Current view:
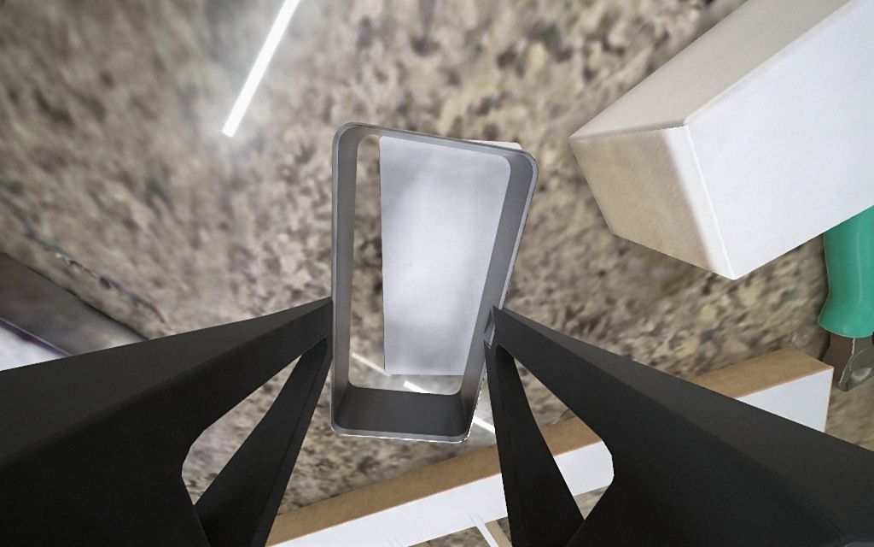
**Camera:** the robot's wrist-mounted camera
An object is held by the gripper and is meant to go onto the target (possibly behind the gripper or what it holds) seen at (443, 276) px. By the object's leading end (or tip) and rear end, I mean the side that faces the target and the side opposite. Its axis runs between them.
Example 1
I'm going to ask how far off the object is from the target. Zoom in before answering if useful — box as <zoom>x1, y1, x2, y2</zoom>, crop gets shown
<zoom>210, 0, 730, 520</zoom>
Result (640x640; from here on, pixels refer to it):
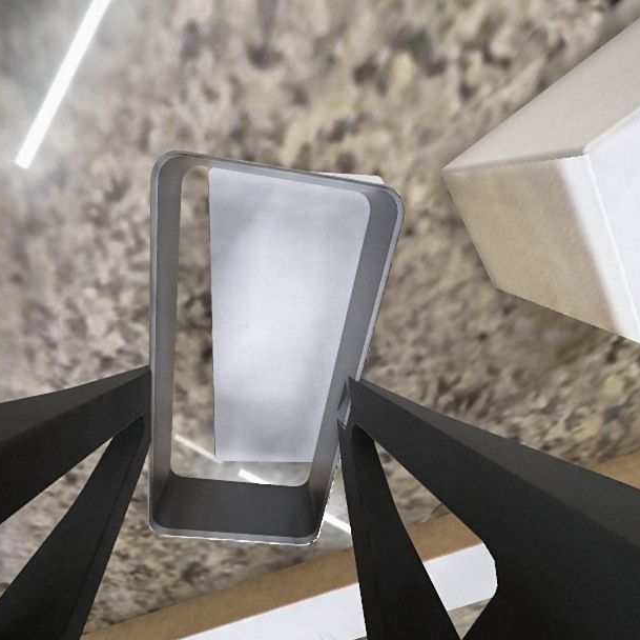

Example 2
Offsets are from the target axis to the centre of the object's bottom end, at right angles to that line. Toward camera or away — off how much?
2 mm away from the camera.

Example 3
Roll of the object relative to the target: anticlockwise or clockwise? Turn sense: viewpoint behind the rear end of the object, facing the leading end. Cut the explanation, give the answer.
Clockwise

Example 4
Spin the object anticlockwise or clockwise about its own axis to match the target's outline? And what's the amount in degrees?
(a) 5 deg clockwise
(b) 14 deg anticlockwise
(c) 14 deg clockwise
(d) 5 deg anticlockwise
d

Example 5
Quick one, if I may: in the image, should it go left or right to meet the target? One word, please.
right
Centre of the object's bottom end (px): (256, 356)
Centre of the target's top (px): (287, 340)
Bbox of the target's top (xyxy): [206, 163, 388, 463]
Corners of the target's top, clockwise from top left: (206, 163), (388, 175), (343, 463), (213, 461)
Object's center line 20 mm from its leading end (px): (254, 388)
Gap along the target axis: 7 mm
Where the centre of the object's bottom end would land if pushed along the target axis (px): (257, 347)
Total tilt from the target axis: 0 deg
